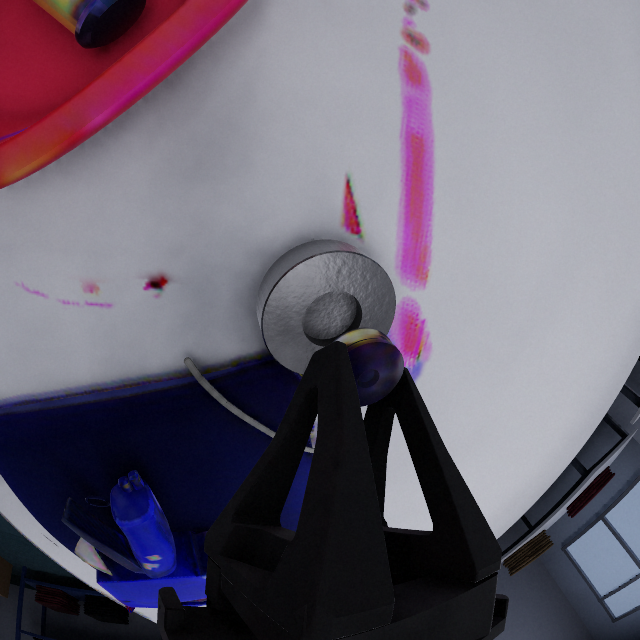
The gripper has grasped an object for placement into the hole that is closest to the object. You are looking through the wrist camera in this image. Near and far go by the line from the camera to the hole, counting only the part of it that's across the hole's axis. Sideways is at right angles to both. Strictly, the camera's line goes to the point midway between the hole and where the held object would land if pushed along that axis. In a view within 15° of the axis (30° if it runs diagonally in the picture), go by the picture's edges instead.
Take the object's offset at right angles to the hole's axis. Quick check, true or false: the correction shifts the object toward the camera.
False
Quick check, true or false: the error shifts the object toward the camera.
True
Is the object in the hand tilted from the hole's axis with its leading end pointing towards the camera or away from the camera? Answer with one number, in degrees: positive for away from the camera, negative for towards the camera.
1
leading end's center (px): [356, 359]
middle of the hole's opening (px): [333, 320]
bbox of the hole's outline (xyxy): [302, 291, 362, 346]
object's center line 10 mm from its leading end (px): [367, 376]
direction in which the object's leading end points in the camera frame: [-0.26, -0.47, 0.84]
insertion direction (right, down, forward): [-0.29, -0.47, 0.83]
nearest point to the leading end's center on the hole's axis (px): [361, 362]
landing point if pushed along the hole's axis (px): [328, 317]
